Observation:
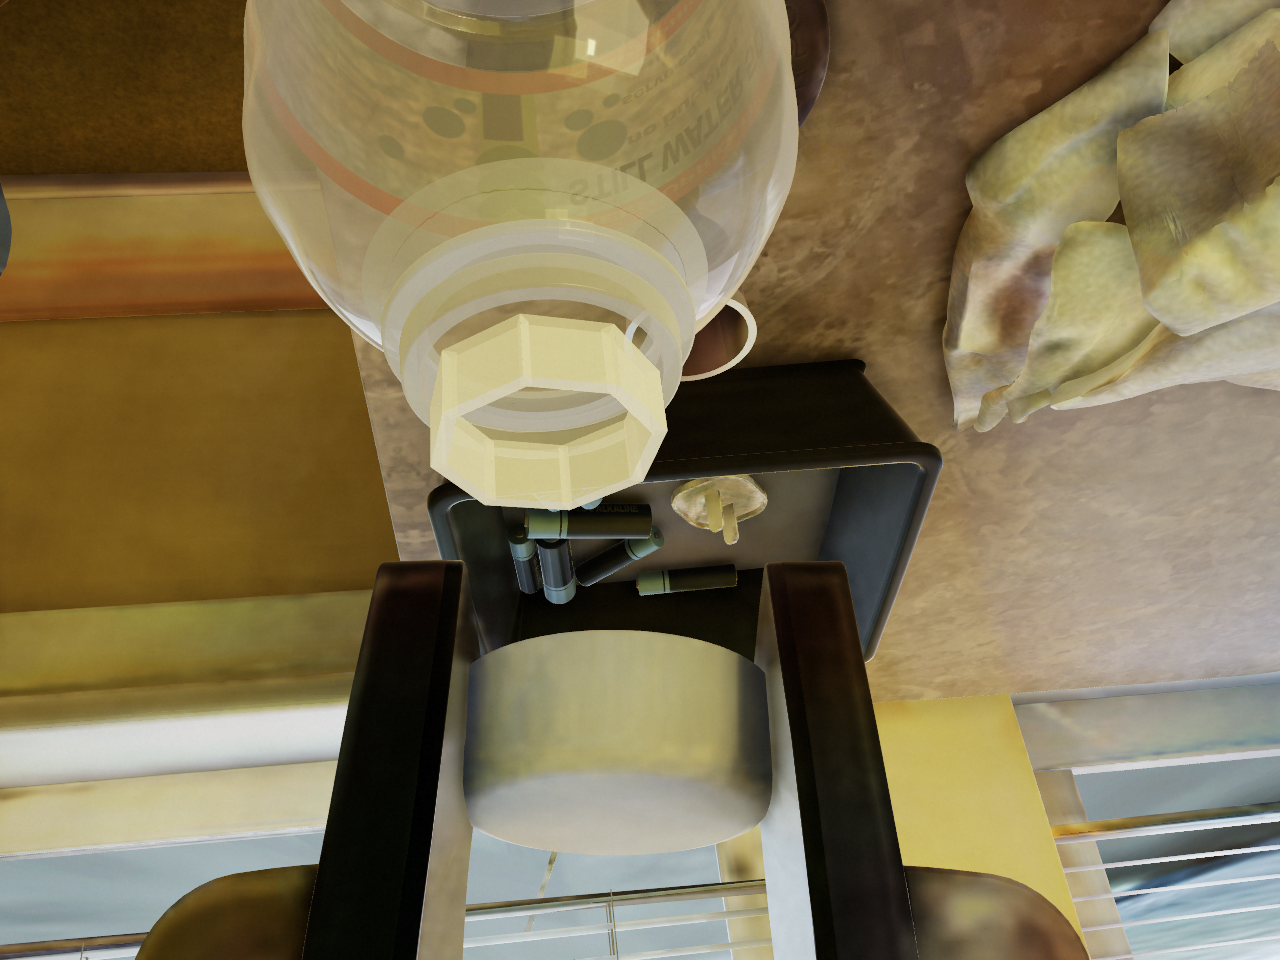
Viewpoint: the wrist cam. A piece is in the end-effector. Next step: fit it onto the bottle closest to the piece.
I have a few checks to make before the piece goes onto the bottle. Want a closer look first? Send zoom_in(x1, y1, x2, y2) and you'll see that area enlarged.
zoom_in(250, 180, 990, 920)
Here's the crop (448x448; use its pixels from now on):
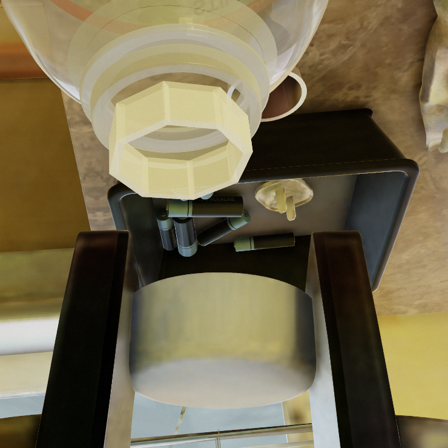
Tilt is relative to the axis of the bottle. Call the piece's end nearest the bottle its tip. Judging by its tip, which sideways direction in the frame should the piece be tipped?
Left
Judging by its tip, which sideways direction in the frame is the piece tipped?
Right
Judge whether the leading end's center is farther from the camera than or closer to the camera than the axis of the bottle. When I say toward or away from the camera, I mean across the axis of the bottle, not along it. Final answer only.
Farther
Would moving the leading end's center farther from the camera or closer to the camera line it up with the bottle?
Closer
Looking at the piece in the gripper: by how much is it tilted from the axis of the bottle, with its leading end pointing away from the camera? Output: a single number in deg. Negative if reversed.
-1
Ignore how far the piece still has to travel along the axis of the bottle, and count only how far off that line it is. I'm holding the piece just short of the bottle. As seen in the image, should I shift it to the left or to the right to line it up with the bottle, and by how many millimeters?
To the left, 4.2 mm
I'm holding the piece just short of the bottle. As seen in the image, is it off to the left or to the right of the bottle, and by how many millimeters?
To the right, 4.2 mm
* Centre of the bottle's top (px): (180,162)
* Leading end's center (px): (220,311)
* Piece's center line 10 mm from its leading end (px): (219,379)
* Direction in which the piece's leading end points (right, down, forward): [0.00, -0.84, 0.54]
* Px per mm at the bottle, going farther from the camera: 3.6
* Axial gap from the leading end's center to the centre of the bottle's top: 0.0234 m
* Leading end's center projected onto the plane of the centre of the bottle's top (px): (208,179)
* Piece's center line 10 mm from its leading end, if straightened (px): (226,378)
